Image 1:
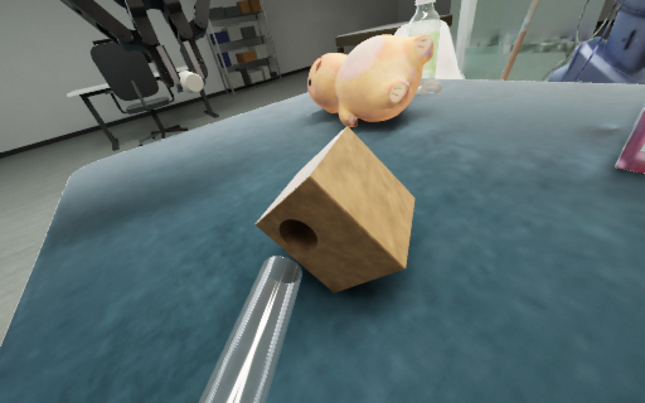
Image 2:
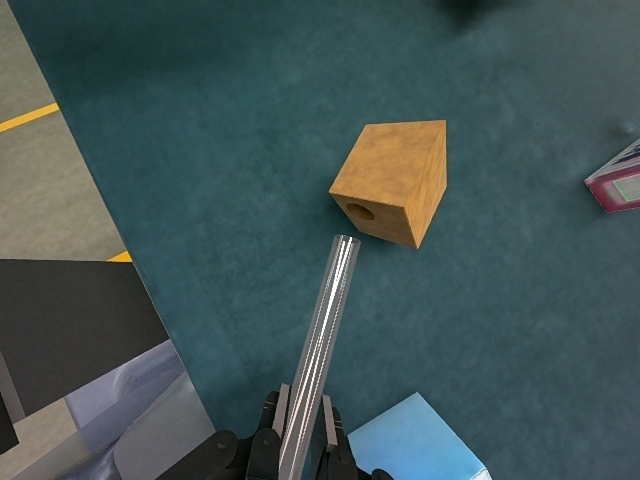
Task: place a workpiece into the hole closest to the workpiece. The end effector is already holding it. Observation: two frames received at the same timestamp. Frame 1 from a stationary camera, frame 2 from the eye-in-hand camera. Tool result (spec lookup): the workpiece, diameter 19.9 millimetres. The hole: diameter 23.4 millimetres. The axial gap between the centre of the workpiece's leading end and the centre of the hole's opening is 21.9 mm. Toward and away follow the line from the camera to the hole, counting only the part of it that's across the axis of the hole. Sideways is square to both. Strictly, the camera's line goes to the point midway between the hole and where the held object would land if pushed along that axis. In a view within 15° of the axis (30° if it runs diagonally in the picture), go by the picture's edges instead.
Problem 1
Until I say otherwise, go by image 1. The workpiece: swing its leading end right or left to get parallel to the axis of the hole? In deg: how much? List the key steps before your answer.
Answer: Leading end at (282, 270)
50 mm back along its center line: (238, 388)
If it were straight, that would be at (215, 384)
The difference has a component of 21.6 px right
At about 2.99 px/mm, that's 21.6 / 2.99 = 7.2 mm
Its tail end leans asin(7.2 / 50) = 8° that way, so its leading end points left
=> Right, 8°

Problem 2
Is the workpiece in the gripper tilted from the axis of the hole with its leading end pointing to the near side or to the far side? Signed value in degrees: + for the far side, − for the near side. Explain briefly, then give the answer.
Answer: If it were straight, the workpiece would be seen about 60° from end-on
It's seen about 52° from end-on
Its tail end leans 60 - 52 = 8° to the near side, so its leading end points to the far side
=> 8

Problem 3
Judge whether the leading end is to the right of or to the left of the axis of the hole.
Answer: Right

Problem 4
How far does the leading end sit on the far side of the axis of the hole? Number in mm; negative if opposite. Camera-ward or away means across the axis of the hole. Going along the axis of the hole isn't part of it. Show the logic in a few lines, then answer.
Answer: Image 1: leading end at (282, 270), hole at (298, 235)
Image 2: leading end at (347, 239), hole at (360, 212)
Let g be the gap along the axis, d the offset away from image 1's camera, and s the offset to the right in image 1
s ≈ 2.3 mm
In image 1 it looks 18.0 mm out along the axis: 0.79 g + 0.62 d - 0.01 s = 18.0
In image 2 it looks 0.9 mm across the axis (right is positive): -0.66 d + 0.75 s = 0.9
Solving: g = 21.8 mm, d = 1.2 mm
=> 1.2
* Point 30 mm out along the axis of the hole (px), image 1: (271, 280)
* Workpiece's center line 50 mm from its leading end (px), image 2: (329, 307)
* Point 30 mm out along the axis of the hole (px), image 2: (341, 247)
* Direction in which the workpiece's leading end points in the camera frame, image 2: [0.28, -0.94, 0.18]
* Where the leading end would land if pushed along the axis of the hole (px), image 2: (360, 213)
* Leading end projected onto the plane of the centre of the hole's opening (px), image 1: (300, 239)
